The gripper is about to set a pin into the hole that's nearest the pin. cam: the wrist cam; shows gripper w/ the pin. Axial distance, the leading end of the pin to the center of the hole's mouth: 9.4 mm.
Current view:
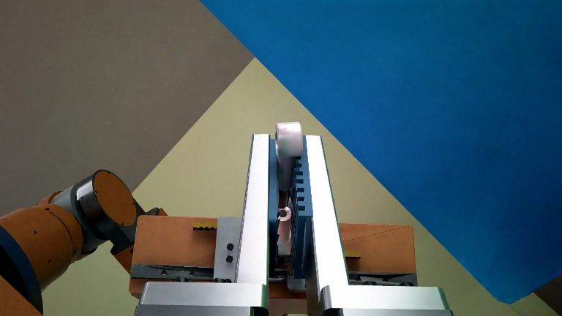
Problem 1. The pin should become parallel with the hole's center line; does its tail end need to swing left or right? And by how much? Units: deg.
Right, 1°

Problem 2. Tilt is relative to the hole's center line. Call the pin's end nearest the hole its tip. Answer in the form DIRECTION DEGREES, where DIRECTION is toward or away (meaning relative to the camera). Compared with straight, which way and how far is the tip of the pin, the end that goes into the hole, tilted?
toward 2

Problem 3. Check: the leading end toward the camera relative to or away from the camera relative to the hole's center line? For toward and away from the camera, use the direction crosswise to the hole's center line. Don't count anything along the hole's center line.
Toward

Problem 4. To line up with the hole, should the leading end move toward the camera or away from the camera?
Away

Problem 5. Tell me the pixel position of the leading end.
(282, 205)

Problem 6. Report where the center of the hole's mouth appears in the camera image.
(282, 213)

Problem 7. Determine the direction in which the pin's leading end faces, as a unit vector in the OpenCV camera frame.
[-0.05, 0.59, 0.81]

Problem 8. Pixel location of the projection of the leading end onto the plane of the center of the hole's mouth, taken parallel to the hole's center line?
(280, 217)

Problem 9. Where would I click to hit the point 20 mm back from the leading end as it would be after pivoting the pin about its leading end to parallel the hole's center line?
(285, 175)
